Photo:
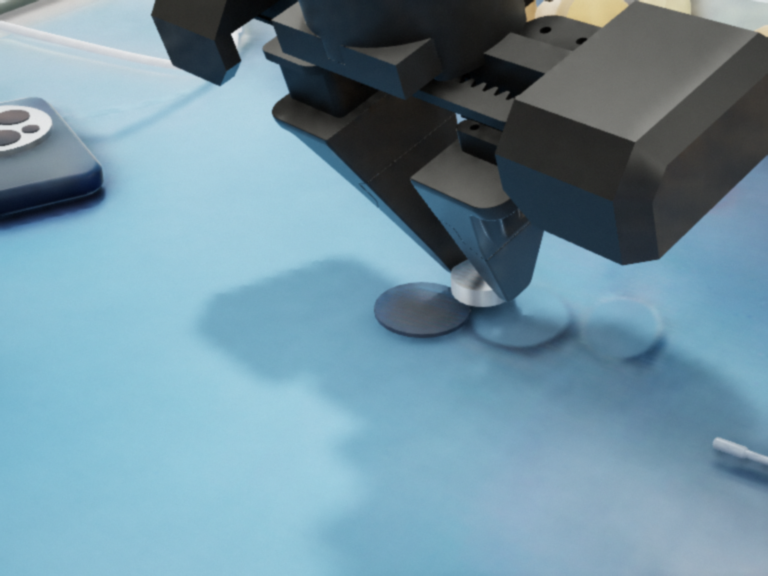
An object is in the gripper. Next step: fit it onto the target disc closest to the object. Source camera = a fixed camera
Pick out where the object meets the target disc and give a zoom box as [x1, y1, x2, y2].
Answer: [310, 150, 660, 500]
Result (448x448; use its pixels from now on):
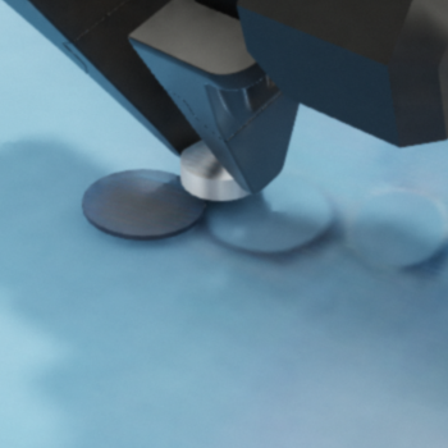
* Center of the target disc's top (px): (143, 201)
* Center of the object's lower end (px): (221, 178)
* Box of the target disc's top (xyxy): [82, 169, 204, 235]
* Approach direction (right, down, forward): [0.01, 0.85, 0.53]
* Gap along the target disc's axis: 2.1 mm
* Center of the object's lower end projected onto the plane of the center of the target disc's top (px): (221, 185)
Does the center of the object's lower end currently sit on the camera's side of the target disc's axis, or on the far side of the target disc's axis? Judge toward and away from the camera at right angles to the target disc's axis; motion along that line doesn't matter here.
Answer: Far side
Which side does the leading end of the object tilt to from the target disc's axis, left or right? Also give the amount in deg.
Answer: 2 deg right
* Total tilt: 3 deg
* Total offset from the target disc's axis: 20.5 mm
